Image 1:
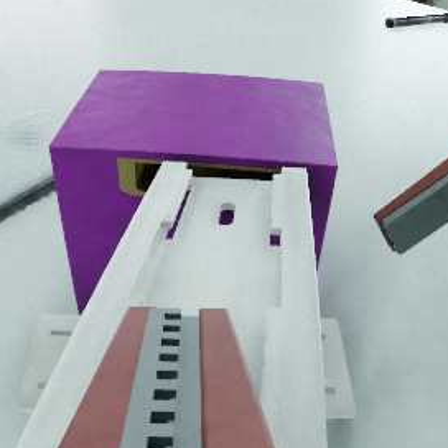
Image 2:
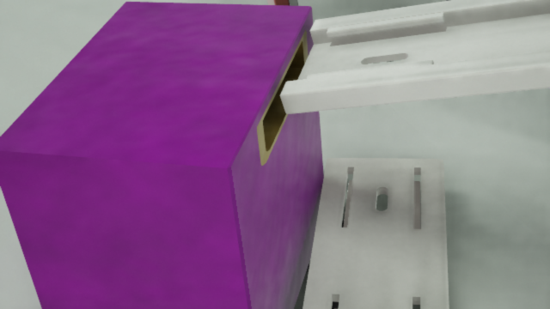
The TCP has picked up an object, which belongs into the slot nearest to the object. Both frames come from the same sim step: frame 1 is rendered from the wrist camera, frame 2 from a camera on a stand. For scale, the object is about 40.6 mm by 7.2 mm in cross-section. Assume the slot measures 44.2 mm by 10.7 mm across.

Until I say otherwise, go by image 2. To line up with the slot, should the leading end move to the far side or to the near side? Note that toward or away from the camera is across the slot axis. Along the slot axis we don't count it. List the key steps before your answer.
Image 2: leading end at (301, 64), slot at (285, 94)
Image 1: leading end at (234, 174), slot at (209, 182)
Let g be the gap along the axis, d the offset away from image 2's camera, and s the offset downward in image 2
s ≈ -8.4 mm
In image 2 it looks 3.8 mm out along the axis: 0.97 g + 0.25 d = 3.8
In image 1 it looks 6.5 mm across the axis (right is positive): 0.92 d - 0.39 s = 6.5
Solving: g = 3.0 mm, d = 3.5 mm
Answer: near side
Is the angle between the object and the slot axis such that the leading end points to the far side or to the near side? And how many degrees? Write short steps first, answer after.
If it were straight, the object would be seen about 77° from end-on
It's seen about 70° from end-on
Its tail end leans 77 - 70 = 7° to the near side, so its leading end points to the far side
Answer: far side, 7 degrees
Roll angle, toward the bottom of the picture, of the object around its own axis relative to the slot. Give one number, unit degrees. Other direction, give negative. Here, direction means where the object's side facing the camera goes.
3
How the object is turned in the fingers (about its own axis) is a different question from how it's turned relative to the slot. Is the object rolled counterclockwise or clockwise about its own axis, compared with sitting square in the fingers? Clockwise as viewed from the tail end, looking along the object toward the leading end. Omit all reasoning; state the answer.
counterclockwise
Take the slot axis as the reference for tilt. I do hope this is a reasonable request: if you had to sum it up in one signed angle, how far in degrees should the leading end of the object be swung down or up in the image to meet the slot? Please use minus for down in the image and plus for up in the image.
+9°
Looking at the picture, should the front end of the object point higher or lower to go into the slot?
higher
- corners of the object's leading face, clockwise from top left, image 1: (163, 161), (306, 168), (304, 189), (163, 181)
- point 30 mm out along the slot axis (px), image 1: (197, 247)
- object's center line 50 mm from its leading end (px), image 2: (485, 42)
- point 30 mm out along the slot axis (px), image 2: (395, 100)
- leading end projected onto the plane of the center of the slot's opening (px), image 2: (290, 64)
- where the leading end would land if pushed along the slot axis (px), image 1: (234, 168)
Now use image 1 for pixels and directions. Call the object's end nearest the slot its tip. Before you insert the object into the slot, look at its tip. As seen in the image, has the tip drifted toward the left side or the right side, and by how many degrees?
The right side, 2 degrees
